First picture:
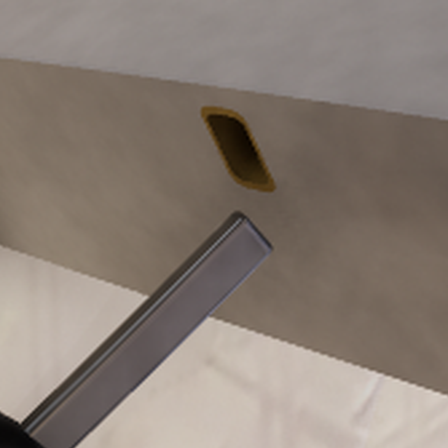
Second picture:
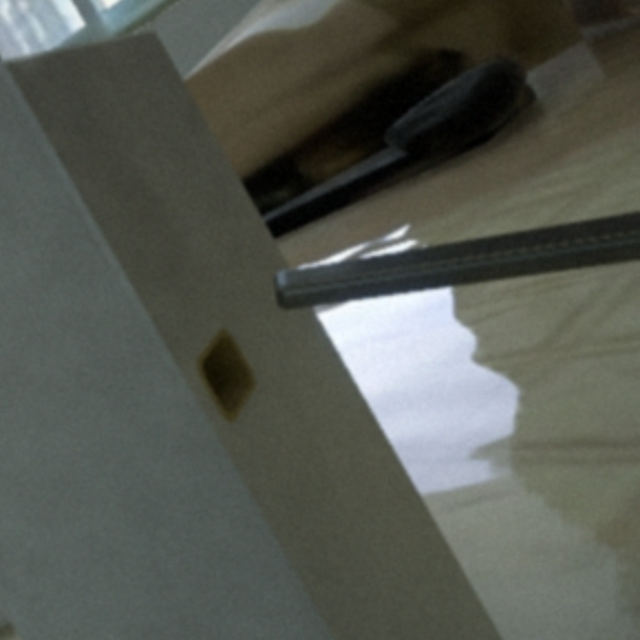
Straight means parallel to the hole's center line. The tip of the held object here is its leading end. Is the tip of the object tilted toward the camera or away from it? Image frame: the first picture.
toward

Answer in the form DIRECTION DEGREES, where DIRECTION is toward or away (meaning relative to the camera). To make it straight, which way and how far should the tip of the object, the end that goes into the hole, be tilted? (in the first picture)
away 22

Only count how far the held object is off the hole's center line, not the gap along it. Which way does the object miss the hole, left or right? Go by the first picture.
right
